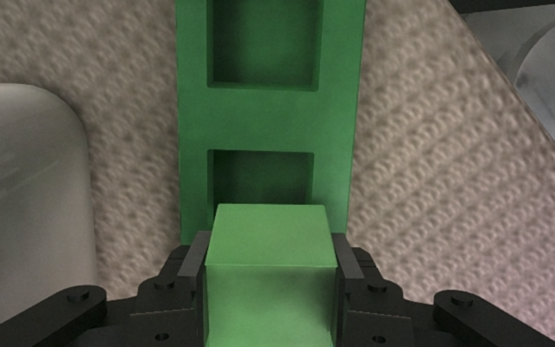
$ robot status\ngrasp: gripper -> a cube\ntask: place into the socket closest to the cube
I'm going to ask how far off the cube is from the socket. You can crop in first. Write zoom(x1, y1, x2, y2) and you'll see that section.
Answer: zoom(130, 57, 420, 347)
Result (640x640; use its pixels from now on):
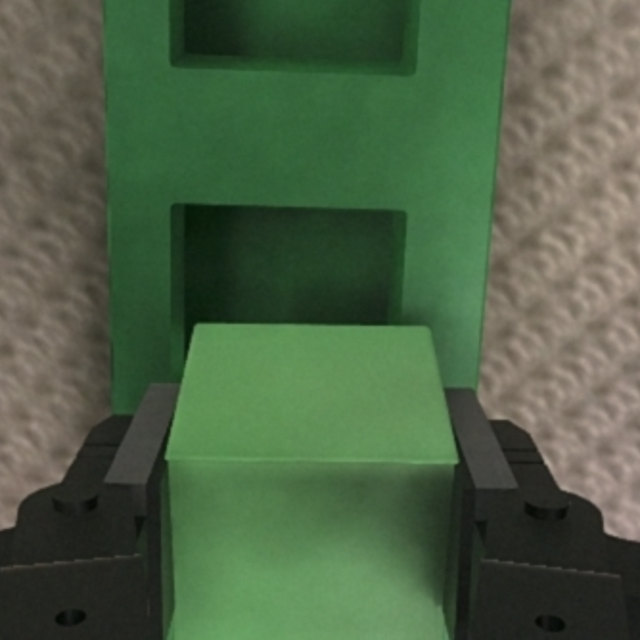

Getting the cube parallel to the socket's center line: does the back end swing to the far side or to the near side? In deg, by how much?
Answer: near side, 7 deg

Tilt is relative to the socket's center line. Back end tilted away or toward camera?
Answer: away

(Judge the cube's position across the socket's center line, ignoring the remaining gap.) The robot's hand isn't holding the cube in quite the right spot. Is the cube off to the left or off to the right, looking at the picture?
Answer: It's off to the right.

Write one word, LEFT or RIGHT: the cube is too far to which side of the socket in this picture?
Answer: RIGHT

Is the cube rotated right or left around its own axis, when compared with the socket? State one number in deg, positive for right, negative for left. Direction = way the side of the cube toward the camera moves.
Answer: -1

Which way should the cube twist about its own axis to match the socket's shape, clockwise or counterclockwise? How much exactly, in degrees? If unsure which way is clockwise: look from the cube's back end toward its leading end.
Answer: clockwise, 1 deg

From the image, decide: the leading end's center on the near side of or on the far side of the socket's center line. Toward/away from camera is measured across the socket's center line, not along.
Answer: far side

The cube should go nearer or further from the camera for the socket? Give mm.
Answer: Nearer, 14.4 mm.

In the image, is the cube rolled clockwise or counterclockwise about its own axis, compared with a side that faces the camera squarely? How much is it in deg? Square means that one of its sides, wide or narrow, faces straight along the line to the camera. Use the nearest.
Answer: clockwise, 1 deg

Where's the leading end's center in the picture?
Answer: [310, 422]

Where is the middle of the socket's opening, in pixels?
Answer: [286, 318]

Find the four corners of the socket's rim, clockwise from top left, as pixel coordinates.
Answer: [170, 203], [407, 210], [394, 425], [171, 420]

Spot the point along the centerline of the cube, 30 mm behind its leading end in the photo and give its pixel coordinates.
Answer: [310, 547]

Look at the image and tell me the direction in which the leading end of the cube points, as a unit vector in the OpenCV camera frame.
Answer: [-0.01, -0.41, 0.91]

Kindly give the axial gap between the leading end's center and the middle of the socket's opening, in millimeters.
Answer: 9.1 mm

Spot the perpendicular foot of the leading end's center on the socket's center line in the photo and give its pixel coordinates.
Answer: [285, 338]

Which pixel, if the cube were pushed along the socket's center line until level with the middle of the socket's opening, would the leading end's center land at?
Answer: [309, 399]

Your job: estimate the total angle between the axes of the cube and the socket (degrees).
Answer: 8 deg
